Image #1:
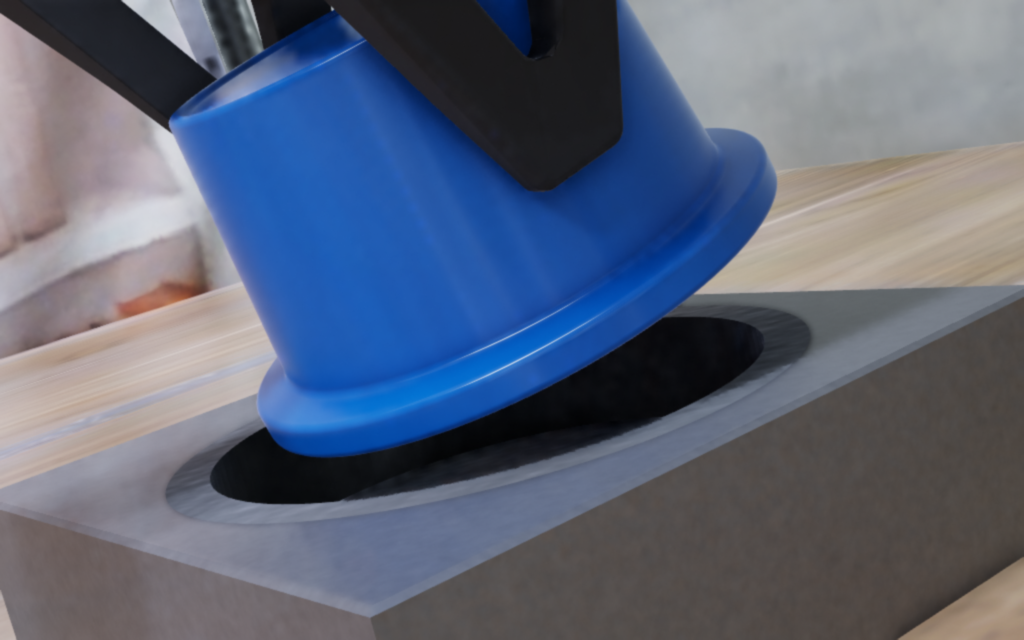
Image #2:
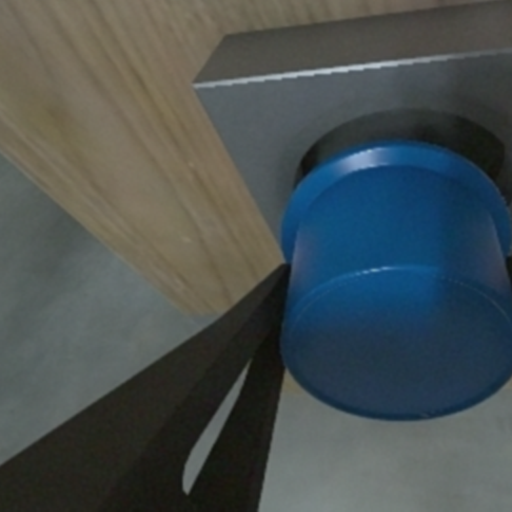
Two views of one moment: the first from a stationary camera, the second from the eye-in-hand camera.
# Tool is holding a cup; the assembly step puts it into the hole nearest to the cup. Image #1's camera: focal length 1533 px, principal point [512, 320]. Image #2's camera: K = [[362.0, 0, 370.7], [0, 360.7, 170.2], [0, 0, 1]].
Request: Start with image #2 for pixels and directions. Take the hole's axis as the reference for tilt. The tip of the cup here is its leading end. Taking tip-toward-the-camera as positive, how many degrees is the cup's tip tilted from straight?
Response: -16 degrees
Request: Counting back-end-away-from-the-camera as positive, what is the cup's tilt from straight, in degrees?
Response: -16 degrees
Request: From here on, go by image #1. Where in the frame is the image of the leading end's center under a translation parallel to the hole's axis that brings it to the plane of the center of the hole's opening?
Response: [540, 384]
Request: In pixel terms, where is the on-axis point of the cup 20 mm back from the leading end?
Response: [454, 176]
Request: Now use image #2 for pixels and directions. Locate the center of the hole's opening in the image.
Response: [403, 199]
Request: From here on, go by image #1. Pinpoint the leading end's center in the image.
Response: [518, 295]
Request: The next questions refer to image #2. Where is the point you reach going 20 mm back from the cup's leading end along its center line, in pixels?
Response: [396, 281]
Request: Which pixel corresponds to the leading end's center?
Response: [394, 240]
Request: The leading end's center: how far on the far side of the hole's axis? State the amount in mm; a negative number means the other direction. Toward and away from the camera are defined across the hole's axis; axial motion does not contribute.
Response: 7.2
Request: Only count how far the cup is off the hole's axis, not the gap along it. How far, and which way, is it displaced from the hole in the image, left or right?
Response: 4.2 mm left
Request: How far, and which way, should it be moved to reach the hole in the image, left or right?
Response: 4.2 mm right
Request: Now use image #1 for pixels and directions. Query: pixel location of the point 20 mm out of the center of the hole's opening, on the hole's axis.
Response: [452, 268]
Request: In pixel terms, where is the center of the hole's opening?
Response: [486, 399]
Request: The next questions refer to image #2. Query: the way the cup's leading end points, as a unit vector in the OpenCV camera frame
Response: [0.02, -0.48, 0.88]
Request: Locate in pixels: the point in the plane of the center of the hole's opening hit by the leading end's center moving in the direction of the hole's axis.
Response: [393, 211]
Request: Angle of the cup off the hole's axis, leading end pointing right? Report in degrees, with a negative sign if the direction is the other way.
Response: -1
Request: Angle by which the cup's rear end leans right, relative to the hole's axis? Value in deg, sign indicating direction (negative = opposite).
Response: 1
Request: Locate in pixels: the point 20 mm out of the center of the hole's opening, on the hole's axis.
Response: [406, 243]
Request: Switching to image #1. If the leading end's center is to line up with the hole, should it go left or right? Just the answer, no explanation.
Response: Left
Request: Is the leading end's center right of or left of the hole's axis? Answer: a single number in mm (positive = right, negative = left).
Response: 8.3
